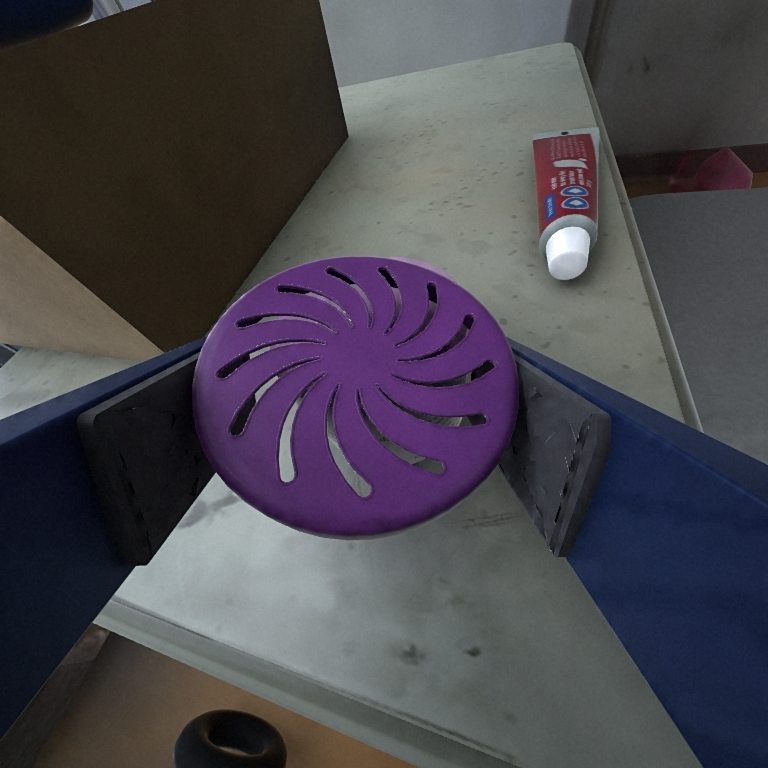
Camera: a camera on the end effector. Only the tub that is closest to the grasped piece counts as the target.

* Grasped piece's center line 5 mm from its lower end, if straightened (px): [354, 364]
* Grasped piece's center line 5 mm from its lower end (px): [360, 365]
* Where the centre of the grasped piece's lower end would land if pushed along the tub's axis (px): [369, 397]
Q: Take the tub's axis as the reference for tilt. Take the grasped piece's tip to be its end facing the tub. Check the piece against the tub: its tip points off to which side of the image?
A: Left
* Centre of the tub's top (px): [364, 320]
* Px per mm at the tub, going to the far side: 2.4
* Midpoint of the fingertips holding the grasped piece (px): [363, 376]
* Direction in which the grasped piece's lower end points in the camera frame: [-0.04, 0.52, 0.86]
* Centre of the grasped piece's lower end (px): [360, 378]
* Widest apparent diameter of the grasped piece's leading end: 301 px
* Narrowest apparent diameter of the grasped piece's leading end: 260 px
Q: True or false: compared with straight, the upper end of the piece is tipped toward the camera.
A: True
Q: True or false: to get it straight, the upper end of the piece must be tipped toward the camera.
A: False
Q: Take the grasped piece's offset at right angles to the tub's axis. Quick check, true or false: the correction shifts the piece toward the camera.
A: False
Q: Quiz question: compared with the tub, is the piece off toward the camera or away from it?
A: Toward it
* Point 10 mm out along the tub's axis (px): [354, 292]
